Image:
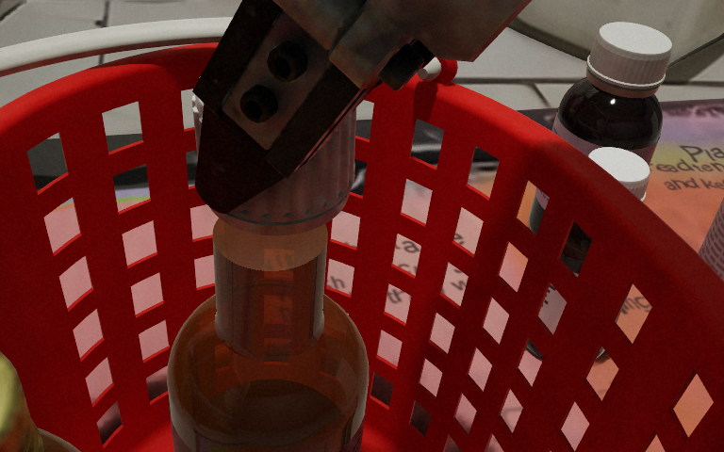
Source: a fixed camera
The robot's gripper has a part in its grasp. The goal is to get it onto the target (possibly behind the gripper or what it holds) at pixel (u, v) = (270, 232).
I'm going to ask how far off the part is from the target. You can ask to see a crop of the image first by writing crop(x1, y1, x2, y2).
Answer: crop(140, 80, 360, 300)
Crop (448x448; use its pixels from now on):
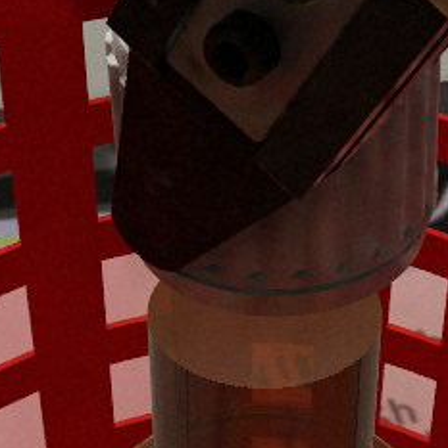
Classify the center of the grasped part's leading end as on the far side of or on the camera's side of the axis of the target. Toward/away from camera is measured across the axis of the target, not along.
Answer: Far side
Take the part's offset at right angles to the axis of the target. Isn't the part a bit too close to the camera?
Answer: No
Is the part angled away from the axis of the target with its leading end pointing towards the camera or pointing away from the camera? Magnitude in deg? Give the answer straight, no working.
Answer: Away, 3 degrees
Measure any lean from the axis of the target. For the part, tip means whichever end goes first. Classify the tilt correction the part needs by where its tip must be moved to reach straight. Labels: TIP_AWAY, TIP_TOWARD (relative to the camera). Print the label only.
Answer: TIP_TOWARD
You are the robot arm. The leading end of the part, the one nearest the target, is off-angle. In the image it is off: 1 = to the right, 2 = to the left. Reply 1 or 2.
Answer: 1
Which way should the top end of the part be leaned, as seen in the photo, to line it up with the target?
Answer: Right
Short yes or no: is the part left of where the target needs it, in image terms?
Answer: No
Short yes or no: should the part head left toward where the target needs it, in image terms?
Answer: Yes
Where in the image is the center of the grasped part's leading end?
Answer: x=280, y=220
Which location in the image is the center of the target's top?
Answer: x=265, y=309
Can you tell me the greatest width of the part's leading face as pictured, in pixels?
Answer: 298 px
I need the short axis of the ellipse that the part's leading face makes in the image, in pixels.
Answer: 186 px
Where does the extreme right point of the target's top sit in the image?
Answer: x=383, y=311
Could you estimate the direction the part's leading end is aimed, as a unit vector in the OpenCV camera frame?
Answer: [-0.05, 0.74, 0.67]
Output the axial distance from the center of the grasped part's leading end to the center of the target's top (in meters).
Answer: 0.0056 m
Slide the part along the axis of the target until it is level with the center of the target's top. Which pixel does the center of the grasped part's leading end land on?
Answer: x=279, y=262
